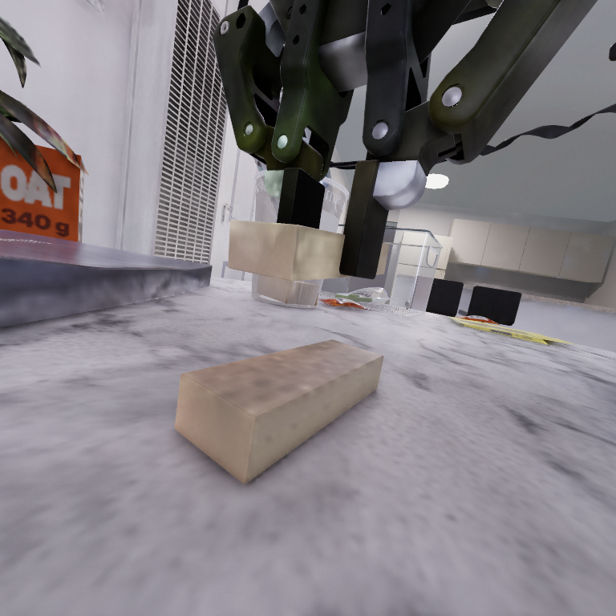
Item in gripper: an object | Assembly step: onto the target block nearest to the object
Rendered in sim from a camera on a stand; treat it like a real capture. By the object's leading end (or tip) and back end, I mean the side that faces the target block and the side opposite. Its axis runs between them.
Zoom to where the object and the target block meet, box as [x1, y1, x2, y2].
[110, 130, 490, 510]
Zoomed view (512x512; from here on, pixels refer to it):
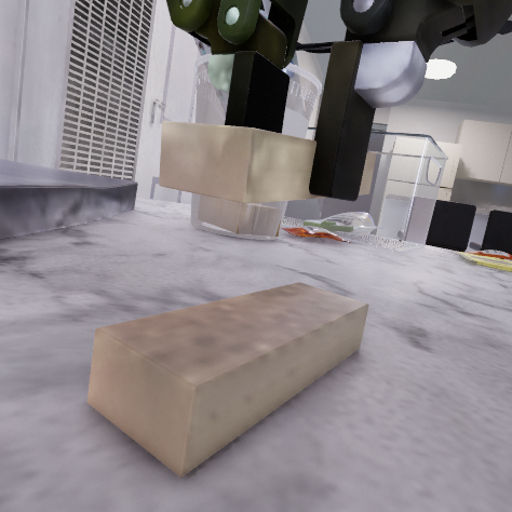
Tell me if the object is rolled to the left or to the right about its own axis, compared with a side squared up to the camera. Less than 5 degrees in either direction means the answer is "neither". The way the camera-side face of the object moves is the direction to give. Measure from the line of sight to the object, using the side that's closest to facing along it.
left
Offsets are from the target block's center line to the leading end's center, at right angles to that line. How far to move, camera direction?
24.2 mm toward the camera.
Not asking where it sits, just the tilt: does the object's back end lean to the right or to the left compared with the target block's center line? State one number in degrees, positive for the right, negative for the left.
-3
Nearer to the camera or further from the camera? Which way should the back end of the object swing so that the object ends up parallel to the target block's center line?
further
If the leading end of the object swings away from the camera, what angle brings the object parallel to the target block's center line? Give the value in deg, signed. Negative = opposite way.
-5
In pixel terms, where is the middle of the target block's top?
x=268, y=312
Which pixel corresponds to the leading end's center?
x=286, y=191
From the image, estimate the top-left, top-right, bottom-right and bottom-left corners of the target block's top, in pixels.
x=91, y=327, x=298, y=281, x=371, y=304, x=195, y=389
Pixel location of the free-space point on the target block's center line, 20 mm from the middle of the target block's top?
x=283, y=231
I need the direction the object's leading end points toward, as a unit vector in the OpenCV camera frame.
[-0.11, 0.97, 0.22]
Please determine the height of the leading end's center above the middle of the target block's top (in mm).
29.5 mm
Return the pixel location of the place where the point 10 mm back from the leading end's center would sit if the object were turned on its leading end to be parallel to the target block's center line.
x=292, y=157
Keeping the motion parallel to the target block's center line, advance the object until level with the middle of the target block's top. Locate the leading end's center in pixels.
x=270, y=287
